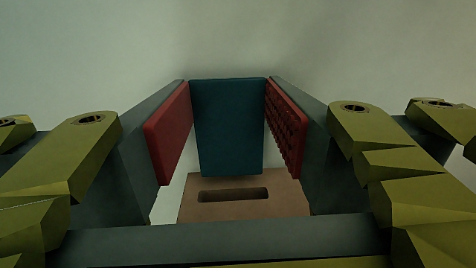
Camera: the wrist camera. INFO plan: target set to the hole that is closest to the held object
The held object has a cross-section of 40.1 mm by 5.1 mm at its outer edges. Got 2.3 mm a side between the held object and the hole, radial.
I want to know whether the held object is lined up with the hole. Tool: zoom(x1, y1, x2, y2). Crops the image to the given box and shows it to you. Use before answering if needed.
zoom(110, 58, 320, 268)
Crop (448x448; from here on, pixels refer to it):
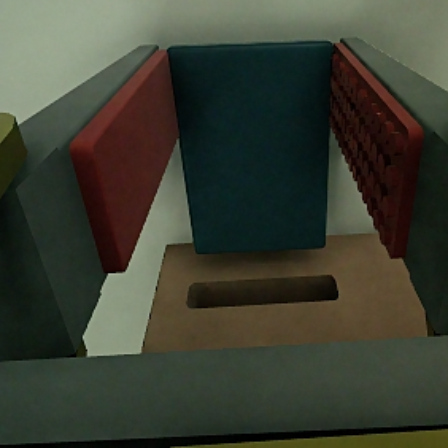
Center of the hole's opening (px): (262, 291)
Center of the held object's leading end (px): (260, 248)
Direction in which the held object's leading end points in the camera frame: [0.03, 0.89, 0.45]
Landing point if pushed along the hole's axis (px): (261, 265)
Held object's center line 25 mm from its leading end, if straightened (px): (256, 182)
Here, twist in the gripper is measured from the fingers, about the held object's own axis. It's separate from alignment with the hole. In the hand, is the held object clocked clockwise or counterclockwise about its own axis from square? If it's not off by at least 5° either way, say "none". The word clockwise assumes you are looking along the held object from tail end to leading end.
none
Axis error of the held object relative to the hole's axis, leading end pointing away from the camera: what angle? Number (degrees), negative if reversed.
-5.4
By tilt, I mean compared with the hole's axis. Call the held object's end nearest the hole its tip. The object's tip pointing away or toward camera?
toward
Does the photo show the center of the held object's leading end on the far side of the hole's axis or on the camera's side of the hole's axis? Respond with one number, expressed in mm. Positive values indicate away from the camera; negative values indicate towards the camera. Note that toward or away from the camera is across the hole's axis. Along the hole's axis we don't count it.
10.2
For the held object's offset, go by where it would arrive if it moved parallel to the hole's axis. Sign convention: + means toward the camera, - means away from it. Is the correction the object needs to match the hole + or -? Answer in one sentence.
The correction is +.
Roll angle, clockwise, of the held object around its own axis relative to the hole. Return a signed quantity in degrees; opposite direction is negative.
0.4
